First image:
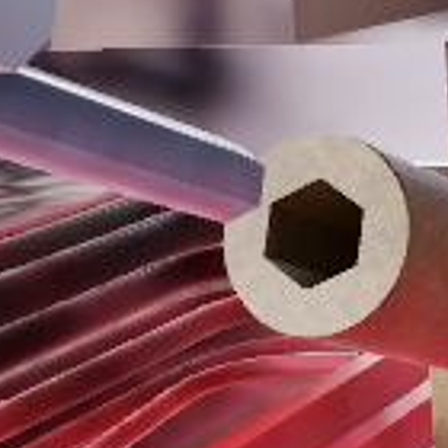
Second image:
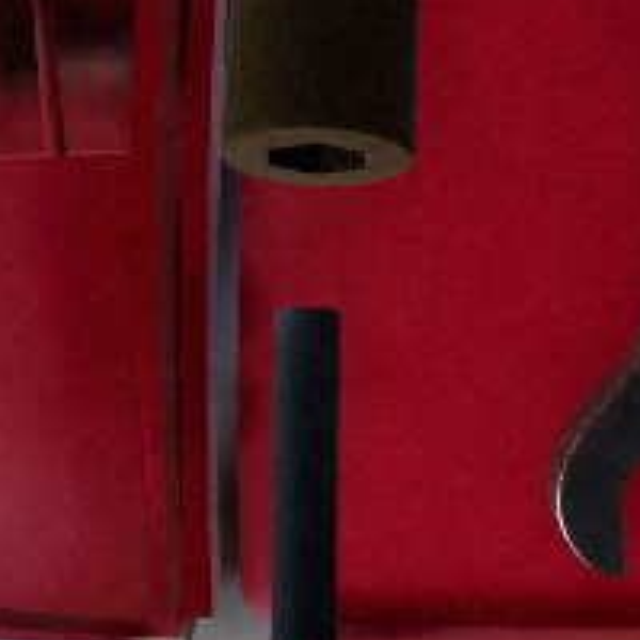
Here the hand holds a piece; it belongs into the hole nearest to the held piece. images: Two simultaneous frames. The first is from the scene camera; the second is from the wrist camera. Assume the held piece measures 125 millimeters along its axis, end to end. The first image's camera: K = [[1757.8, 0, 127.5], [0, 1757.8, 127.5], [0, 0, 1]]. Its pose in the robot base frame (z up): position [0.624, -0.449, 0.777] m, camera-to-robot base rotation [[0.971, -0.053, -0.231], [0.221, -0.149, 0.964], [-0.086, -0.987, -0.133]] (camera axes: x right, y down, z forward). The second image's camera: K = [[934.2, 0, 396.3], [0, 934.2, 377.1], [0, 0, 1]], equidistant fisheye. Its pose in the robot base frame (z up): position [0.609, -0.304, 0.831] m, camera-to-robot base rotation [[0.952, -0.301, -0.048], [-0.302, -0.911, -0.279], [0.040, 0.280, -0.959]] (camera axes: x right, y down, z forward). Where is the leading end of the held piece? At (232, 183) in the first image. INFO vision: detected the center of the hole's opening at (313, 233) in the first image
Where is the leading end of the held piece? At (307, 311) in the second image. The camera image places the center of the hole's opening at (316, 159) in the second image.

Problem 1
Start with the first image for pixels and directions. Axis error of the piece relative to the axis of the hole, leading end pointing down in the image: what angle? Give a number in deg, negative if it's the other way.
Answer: 0
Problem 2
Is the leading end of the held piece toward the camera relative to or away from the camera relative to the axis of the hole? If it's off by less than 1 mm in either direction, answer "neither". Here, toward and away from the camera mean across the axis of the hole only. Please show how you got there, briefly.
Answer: The first image: leading end at (232, 183), hole at (313, 233)
The second image: leading end at (307, 311), hole at (316, 159)
Let g be the gap along the axis, d the offset away from the first image's camera, and s the offset downward in the first image
s ≈ -1.7 mm
In the first image it looks 7.0 mm out along the axis: 0.47 g + 0.88 d + 0.01 s = 7.0
In the second image it looks 12.7 mm out along the axis: 0.95 g - 0.06 d + 0.29 s = 12.7
Solving: g = 13.9 mm, d = 0.5 mm
=> neither
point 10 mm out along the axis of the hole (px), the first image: (255, 214)
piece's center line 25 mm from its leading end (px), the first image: (50, 122)
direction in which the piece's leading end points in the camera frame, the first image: [0.52, 0.19, 0.84]
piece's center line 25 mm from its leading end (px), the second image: (307, 609)
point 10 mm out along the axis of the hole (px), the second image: (311, 270)
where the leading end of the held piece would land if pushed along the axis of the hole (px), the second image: (314, 153)
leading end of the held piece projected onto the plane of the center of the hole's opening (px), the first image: (313, 212)
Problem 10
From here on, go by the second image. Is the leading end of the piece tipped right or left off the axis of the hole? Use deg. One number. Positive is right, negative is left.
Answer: -1
